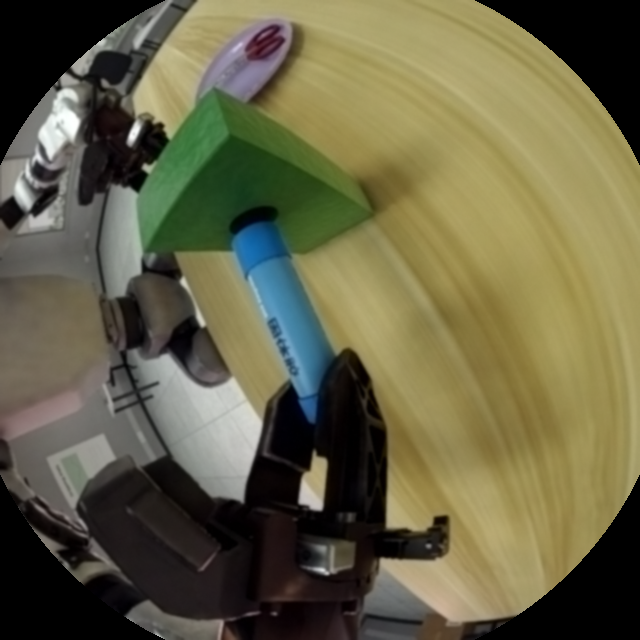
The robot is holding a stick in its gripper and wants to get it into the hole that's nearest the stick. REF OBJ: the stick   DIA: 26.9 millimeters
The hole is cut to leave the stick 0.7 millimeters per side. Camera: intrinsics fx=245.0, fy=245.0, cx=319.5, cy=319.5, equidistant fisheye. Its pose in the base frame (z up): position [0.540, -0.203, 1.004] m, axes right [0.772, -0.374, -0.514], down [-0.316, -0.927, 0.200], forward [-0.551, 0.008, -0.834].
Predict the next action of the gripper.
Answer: Tilt the stick's rear end 2.5° left and 6.2° farther from the camera, pivoting on its leading end. Shift the stick 2.3 mm right and 3.1 mm closer to the camera. Then slide it straight in.
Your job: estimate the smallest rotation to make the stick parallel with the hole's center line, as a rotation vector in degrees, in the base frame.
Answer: [3, 0, -6]
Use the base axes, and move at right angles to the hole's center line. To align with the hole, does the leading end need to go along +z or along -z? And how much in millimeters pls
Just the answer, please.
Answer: 0.9 mm +z
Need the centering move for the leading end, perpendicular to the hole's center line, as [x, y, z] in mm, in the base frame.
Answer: [3.8, 0.0, 0.9]
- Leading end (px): (255, 236)
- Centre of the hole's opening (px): (254, 221)
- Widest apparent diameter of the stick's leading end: 49 px
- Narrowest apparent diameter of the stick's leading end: 24 px
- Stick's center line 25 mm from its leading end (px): (271, 276)
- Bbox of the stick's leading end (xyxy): [231, 221, 277, 251]
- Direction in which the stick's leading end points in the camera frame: [-0.42, -0.90, 0.11]
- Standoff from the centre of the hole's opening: 7.5 mm
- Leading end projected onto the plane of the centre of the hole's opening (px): (250, 225)
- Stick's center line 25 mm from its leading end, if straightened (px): (270, 278)
